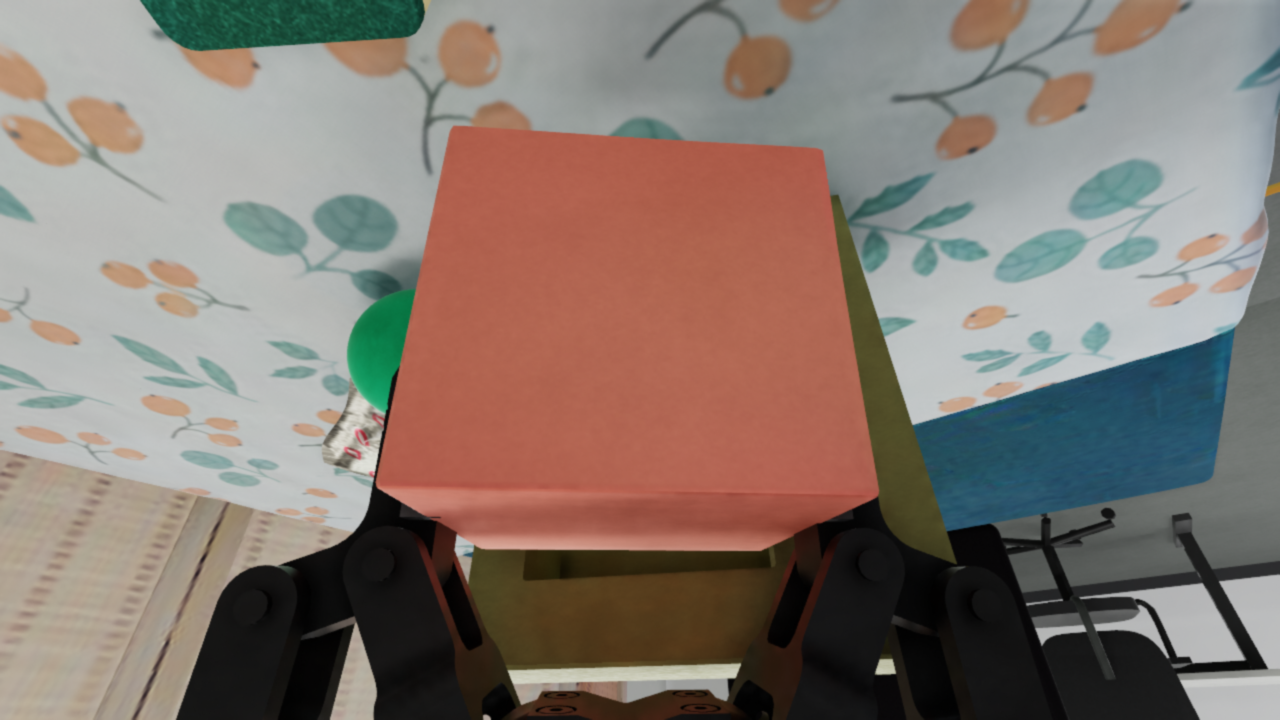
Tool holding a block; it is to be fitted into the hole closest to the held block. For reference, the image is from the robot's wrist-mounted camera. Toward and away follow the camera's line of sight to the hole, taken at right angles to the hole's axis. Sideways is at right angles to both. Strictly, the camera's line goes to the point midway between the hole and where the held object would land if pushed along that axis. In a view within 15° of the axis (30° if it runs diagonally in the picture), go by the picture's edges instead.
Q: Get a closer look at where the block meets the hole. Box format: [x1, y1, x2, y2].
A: [330, 80, 900, 650]
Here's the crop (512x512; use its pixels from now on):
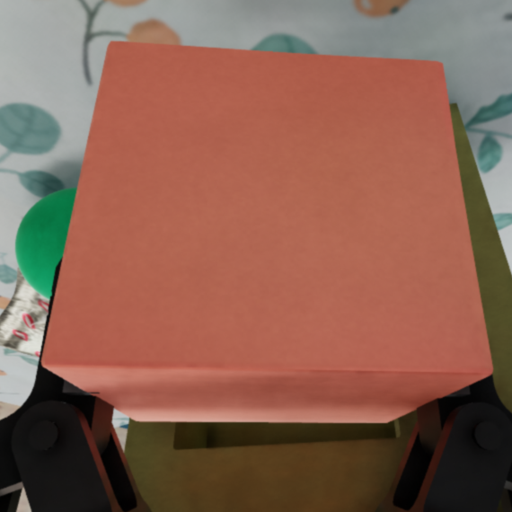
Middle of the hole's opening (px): (281, 342)
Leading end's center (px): (264, 306)
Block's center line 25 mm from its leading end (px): (269, 275)
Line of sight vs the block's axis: 19°
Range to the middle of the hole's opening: 17.6 cm
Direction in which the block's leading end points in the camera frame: [-0.08, 0.43, 0.90]
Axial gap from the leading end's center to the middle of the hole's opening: 27 mm
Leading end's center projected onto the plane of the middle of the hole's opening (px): (280, 341)
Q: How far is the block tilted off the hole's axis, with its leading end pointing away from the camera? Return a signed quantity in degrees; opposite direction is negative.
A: +14
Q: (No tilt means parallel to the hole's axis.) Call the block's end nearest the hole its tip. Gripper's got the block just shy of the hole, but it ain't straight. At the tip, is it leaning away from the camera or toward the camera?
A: Away
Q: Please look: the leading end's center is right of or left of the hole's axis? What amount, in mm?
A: 0 mm
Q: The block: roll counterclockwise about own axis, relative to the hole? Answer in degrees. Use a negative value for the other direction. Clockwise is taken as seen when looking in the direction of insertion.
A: -1
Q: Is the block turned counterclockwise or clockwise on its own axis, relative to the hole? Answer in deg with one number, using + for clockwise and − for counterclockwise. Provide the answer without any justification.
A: +1
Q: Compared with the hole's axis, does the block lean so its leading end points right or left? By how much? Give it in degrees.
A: 10° left
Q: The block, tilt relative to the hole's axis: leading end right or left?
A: Left
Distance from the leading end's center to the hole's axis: 0 mm
